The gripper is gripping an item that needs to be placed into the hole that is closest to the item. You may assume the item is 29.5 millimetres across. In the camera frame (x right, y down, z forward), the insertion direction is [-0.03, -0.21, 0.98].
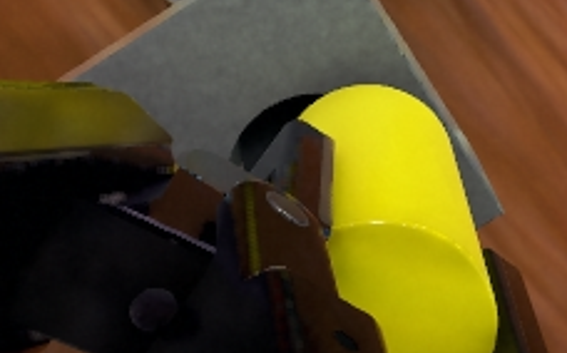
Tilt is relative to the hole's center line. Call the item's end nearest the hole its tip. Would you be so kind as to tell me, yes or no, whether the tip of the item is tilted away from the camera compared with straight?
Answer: No

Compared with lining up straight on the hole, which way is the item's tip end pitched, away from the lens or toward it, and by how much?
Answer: Toward the lens, 5°

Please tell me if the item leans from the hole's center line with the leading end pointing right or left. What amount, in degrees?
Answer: 1° right

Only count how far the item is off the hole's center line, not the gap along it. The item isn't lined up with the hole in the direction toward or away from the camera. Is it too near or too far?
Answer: Too near

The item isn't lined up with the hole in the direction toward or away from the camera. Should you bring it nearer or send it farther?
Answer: Farther
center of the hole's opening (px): [317, 182]
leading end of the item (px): [367, 165]
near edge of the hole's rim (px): [313, 93]
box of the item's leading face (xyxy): [281, 83, 452, 243]
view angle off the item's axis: 21°
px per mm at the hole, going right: 5.7
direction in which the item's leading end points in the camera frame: [-0.02, -0.30, 0.95]
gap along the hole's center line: 3 mm
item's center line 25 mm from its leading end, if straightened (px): [372, 210]
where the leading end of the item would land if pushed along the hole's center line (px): [366, 161]
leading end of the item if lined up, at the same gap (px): [317, 186]
